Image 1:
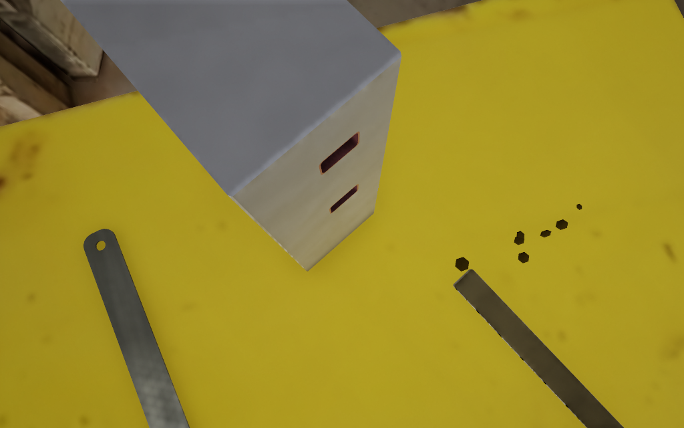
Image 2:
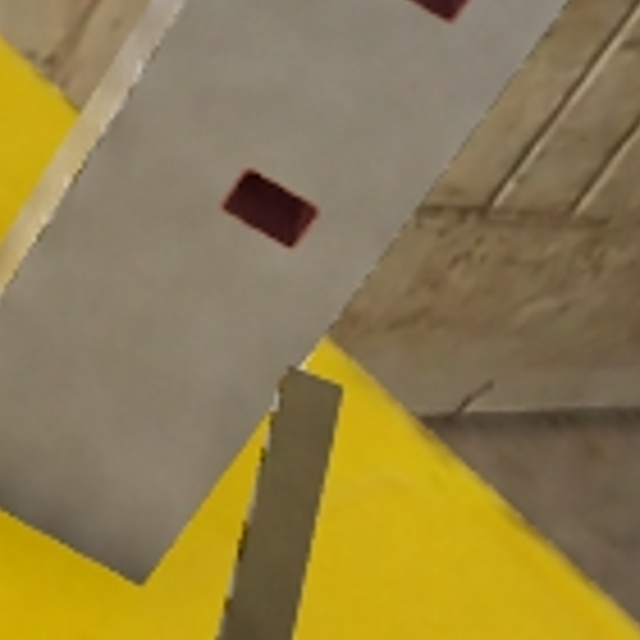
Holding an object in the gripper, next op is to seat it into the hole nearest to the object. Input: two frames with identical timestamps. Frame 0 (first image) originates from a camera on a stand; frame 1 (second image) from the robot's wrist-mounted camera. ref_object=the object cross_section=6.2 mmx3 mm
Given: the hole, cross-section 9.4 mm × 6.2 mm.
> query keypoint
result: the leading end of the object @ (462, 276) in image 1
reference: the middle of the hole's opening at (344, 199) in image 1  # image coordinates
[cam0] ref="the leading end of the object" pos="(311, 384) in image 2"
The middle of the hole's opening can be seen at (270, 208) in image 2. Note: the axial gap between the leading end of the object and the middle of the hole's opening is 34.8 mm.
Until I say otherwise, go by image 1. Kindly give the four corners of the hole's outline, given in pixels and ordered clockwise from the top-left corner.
(330, 207), (357, 184), (357, 190), (331, 213)
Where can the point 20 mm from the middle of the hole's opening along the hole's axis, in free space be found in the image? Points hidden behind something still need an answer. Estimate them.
(395, 255)
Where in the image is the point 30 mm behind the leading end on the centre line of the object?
(551, 370)
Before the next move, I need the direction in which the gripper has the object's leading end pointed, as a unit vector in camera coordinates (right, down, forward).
[-0.68, -0.73, 0.11]
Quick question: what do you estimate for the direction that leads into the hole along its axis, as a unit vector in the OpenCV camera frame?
[-0.66, -0.72, 0.19]
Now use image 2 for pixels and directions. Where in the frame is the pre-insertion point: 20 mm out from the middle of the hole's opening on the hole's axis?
(246, 297)
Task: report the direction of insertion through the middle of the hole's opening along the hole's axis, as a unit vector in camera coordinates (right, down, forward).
[0.11, -0.47, 0.87]
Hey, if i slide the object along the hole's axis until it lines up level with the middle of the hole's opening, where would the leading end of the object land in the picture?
(345, 219)
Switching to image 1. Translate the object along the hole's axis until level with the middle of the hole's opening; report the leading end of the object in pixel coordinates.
(366, 176)
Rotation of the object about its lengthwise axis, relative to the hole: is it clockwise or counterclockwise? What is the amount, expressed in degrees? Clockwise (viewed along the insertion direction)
Counterclockwise, 9 degrees
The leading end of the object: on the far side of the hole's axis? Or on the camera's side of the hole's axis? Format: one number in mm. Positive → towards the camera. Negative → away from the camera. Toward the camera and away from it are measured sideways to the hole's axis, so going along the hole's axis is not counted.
2.0
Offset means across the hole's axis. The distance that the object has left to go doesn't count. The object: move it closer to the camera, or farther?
Farther
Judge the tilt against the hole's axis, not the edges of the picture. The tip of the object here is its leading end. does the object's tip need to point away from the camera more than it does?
yes
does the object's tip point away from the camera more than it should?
no
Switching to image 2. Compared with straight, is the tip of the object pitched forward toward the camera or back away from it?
The tip is pitched forward toward the camera.
